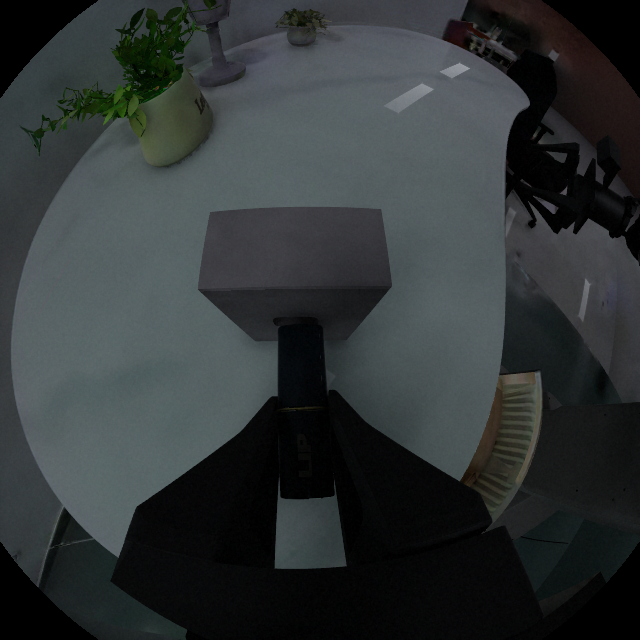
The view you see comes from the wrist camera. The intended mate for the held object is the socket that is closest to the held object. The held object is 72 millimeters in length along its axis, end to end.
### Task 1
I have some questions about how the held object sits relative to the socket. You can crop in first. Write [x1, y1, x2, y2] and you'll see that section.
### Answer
[180, 270, 440, 530]
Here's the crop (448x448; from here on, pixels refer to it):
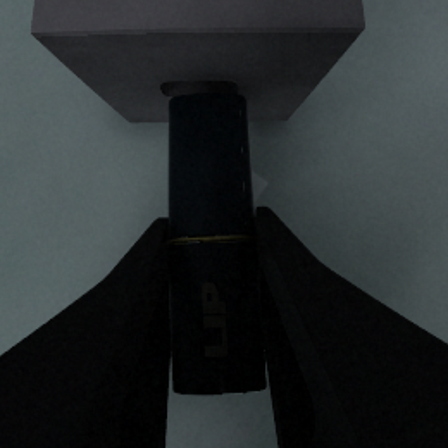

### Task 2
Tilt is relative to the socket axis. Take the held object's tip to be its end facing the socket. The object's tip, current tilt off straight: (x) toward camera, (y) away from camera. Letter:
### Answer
y

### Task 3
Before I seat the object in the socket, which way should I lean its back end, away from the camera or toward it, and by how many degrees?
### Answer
Away from the camera, by 15.1 degrees.

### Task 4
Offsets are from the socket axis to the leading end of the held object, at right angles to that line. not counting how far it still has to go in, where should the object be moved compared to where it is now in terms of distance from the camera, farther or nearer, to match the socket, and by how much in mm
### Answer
farther, 5 mm

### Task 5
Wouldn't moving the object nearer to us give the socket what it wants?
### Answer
No

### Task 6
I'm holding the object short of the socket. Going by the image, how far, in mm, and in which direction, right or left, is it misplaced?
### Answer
2 mm, right

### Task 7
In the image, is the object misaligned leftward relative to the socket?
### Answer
No

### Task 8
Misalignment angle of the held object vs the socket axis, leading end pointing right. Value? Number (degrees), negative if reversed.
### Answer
-0.7
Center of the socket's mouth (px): (199, 89)
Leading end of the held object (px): (207, 108)
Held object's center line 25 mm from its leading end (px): (210, 198)
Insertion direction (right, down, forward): [-0.03, -0.97, 0.24]
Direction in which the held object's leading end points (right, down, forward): [-0.06, -0.87, 0.48]
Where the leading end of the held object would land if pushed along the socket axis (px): (207, 85)
